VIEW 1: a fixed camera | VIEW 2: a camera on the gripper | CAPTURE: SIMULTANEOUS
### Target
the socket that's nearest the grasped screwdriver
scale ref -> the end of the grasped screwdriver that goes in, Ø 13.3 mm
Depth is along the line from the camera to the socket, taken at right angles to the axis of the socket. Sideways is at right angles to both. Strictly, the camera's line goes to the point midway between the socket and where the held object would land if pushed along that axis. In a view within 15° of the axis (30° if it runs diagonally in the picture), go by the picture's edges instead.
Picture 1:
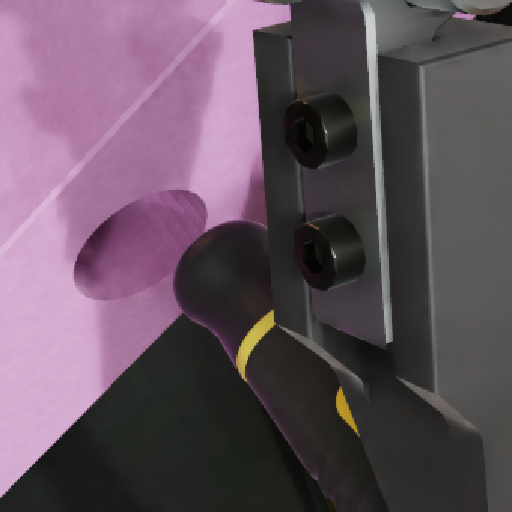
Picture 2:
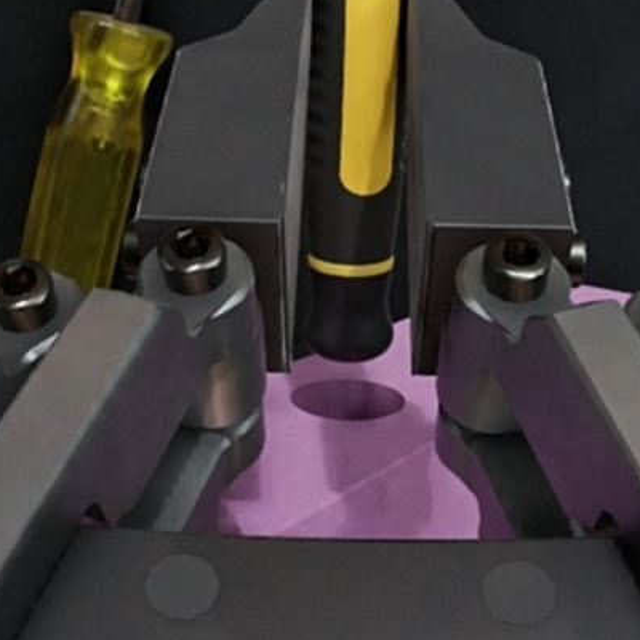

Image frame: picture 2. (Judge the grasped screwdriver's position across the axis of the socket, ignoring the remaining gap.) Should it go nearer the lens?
No
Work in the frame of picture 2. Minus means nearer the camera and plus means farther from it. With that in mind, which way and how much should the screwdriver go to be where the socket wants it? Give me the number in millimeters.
+10 mm
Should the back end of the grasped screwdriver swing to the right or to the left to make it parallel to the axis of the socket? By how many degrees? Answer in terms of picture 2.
Right, 1°
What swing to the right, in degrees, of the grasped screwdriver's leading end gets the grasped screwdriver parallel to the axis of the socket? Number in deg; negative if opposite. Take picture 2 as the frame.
-1
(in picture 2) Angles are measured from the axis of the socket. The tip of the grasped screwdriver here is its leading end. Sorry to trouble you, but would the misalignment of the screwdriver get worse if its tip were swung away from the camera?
Yes
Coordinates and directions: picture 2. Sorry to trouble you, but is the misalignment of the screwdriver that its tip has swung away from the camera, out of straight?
Yes
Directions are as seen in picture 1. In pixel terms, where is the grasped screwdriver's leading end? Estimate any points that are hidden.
(212, 254)
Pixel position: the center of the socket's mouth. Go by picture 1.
(141, 246)
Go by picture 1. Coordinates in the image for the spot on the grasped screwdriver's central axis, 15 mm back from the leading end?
(292, 347)
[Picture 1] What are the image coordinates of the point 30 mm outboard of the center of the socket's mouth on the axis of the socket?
(281, 441)
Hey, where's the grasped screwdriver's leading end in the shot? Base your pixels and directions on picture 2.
(348, 351)
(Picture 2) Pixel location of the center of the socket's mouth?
(347, 398)
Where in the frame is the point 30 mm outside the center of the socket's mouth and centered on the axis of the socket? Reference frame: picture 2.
(355, 211)
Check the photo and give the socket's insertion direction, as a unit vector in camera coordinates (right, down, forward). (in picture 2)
[-0.05, 0.99, 0.13]
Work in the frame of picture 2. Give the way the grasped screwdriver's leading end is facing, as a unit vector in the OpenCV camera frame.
[-0.04, 0.98, 0.21]
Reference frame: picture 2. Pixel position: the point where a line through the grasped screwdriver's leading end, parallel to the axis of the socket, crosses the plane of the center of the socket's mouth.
(345, 422)
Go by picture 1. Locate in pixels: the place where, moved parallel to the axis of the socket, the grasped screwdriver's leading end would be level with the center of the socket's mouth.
(161, 186)
